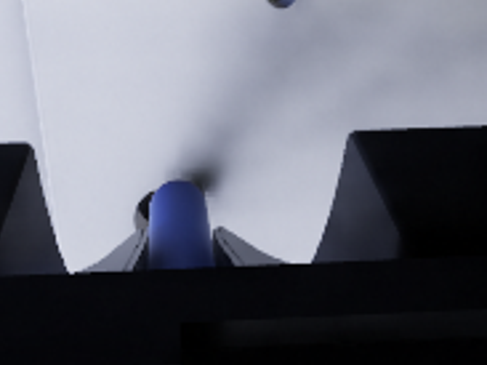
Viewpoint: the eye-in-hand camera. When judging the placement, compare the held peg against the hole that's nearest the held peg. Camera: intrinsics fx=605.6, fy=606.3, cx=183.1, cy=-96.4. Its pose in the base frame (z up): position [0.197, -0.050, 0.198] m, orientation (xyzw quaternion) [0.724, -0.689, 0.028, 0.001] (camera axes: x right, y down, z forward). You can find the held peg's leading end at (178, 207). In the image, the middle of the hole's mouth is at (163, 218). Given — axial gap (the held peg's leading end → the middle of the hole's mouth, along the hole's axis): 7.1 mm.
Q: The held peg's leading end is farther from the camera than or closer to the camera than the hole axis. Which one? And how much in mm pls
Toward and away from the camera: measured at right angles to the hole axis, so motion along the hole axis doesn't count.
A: 6 mm closer
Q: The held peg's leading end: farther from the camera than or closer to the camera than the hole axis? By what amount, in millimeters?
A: 6 mm closer
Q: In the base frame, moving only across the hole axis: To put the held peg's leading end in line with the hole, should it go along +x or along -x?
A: -x
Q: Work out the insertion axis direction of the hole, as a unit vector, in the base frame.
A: [0.00, 0.00, -1.00]
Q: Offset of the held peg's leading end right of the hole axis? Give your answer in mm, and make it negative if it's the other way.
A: 4
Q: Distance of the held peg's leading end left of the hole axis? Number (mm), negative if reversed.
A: -4
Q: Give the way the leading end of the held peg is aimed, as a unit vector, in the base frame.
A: [-0.01, -0.01, -1.00]
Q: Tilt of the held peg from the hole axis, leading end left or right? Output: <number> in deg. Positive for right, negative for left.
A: 1
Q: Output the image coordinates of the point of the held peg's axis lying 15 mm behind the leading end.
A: (179, 235)
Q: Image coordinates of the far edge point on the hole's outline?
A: (164, 248)
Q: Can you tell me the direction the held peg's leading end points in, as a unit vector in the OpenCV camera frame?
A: [-0.03, 0.04, 1.00]
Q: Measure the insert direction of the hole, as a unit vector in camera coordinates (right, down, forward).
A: [-0.04, 0.04, 1.00]
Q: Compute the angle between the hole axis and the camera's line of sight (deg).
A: 25
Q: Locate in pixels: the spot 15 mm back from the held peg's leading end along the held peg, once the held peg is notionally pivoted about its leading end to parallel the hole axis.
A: (180, 235)
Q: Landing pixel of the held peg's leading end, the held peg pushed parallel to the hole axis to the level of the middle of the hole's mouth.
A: (177, 196)
